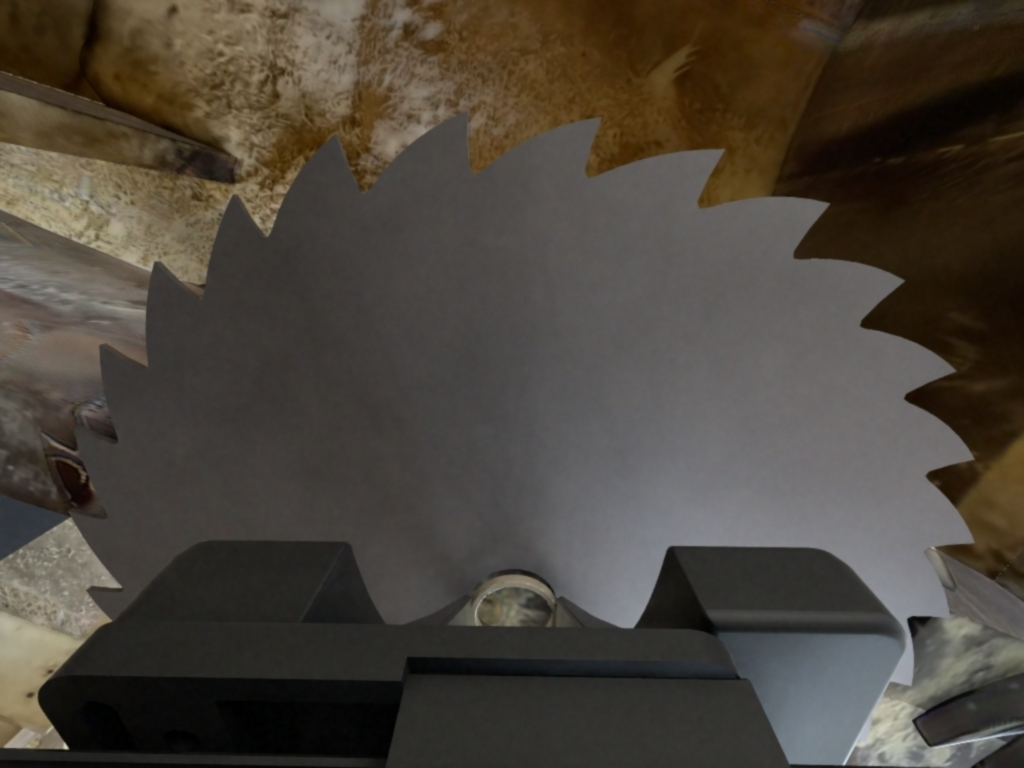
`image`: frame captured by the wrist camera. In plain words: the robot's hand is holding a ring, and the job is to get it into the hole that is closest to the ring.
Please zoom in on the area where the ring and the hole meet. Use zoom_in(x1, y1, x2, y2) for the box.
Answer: zoom_in(400, 510, 580, 690)
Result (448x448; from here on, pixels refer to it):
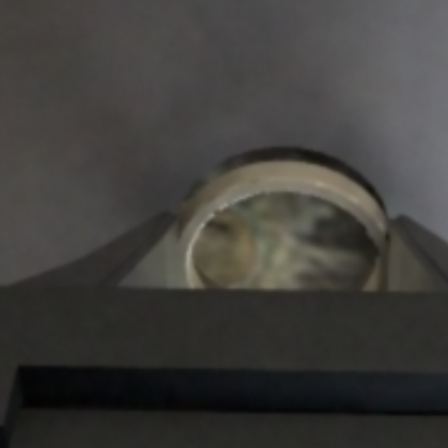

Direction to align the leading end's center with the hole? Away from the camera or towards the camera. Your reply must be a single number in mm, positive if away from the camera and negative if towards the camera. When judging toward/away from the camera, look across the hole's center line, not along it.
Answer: 2.0

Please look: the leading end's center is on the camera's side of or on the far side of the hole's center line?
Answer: camera's side
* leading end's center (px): (283, 249)
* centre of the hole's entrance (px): (283, 234)
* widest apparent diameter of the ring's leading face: 219 px
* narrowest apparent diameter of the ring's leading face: 174 px
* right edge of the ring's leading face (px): (393, 252)
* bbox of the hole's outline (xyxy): [177, 147, 389, 315]
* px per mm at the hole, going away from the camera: 5.5
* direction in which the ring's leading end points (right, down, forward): [0.02, -0.31, 0.95]
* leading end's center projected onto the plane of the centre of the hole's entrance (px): (284, 222)
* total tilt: 0 degrees
